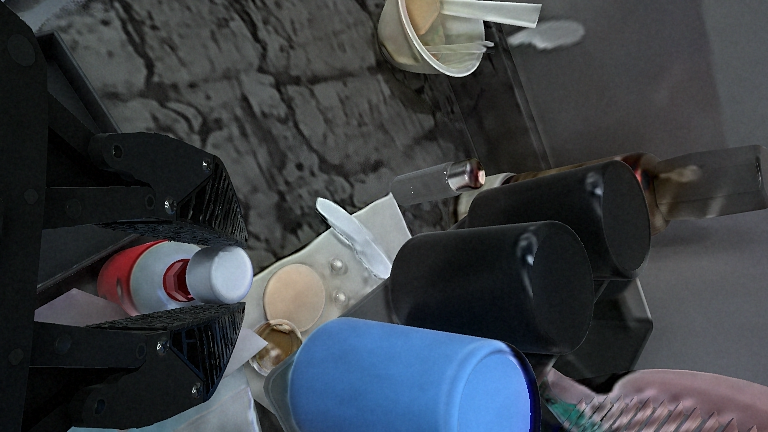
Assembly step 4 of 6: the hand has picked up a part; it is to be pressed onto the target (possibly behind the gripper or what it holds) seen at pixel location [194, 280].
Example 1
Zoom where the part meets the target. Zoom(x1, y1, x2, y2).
zoom(160, 210, 260, 310)
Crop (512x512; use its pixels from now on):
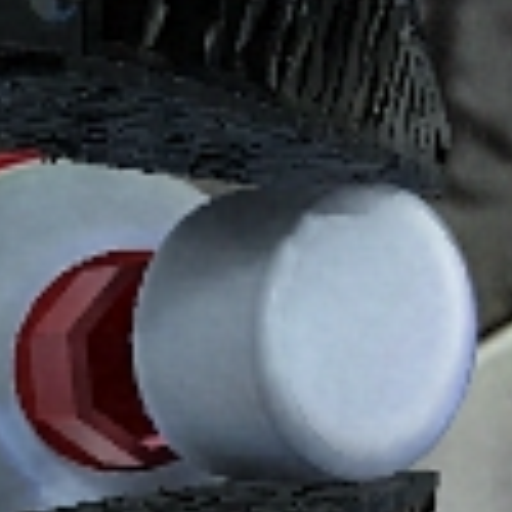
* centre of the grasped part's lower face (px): (242,333)
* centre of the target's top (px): (175,358)
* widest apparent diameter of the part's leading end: 292 px
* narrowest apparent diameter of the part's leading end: 225 px
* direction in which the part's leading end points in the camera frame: [-0.90, 0.07, 0.43]
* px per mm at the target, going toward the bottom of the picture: 12.0
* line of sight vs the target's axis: 18.0 degrees
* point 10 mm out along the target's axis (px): (216,356)
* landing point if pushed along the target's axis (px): (175,337)

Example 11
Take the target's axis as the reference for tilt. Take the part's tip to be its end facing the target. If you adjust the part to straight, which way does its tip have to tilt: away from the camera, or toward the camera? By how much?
Away from the camera, 23.8 degrees
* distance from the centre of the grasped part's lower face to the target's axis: 2 mm
